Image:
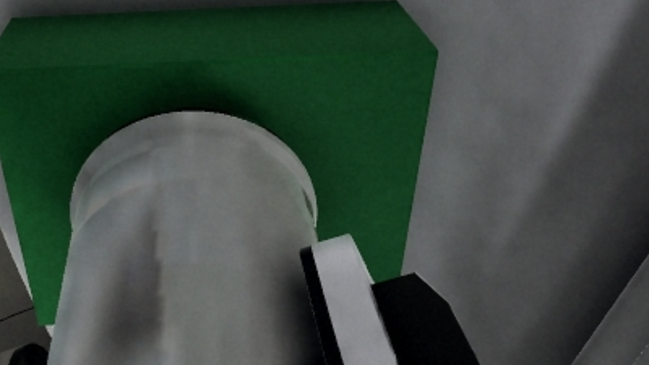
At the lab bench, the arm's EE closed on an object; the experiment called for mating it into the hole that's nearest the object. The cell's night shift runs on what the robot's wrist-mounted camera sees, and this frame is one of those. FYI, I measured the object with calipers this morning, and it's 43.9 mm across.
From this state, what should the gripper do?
Shift the object 6.2 mm away from the viewer. Then guide it straight in.
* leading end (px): (192, 209)
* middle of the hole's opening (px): (192, 205)
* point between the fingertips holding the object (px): (184, 320)
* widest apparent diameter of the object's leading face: 241 px
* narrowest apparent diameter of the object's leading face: 185 px
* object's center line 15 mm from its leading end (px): (193, 273)
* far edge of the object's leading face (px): (194, 293)
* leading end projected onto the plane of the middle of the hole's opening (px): (191, 181)
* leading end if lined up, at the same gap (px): (192, 235)
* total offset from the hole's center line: 6.2 mm
